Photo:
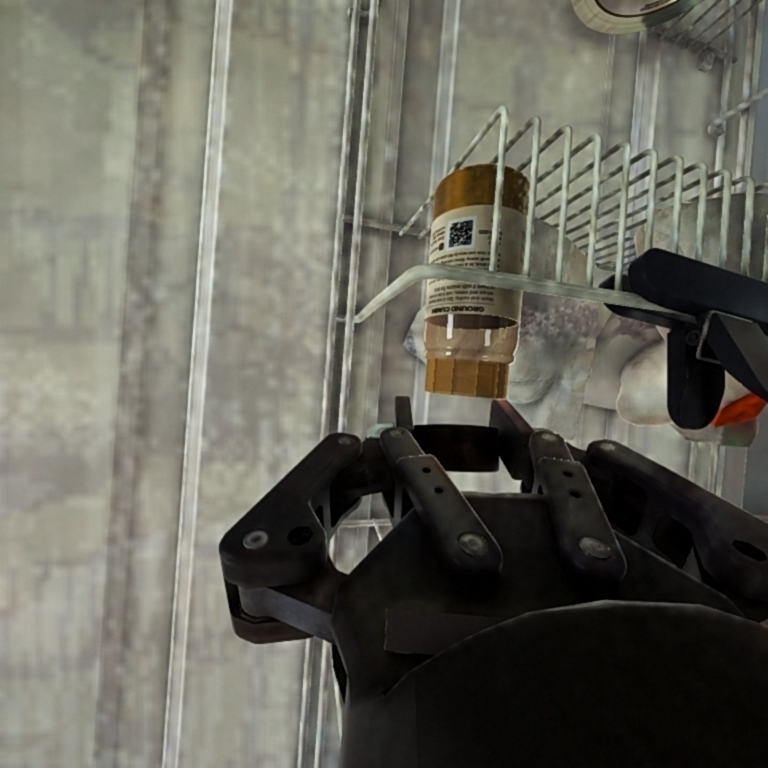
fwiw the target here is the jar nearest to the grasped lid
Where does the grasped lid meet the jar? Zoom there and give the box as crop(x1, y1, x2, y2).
crop(360, 360, 560, 560)
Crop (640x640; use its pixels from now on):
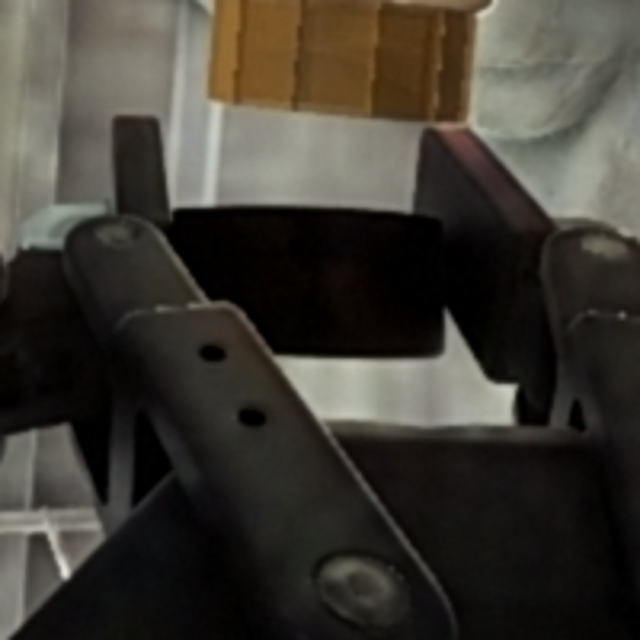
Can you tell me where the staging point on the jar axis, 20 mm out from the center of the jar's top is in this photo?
[323, 241]
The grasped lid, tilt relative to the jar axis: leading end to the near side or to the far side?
Far side
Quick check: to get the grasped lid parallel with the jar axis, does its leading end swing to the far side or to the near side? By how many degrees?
13° to the near side
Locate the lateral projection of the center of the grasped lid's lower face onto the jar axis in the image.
[325, 223]
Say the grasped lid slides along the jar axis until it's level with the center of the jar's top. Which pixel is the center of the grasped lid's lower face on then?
[299, 107]
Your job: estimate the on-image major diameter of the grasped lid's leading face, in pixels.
295
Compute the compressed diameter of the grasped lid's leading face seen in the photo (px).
26
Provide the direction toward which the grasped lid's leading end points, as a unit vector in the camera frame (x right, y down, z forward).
[0.04, -0.98, 0.21]
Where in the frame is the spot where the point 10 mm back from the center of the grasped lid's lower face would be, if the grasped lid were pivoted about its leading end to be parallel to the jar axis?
[284, 284]
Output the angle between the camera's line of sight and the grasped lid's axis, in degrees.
85
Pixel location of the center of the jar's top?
[334, 110]
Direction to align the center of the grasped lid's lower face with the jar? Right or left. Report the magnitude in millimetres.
5.3 mm right
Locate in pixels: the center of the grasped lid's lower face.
[290, 220]
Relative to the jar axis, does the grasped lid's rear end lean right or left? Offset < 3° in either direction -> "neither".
Right
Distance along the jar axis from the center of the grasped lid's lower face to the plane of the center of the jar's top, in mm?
17.3 mm
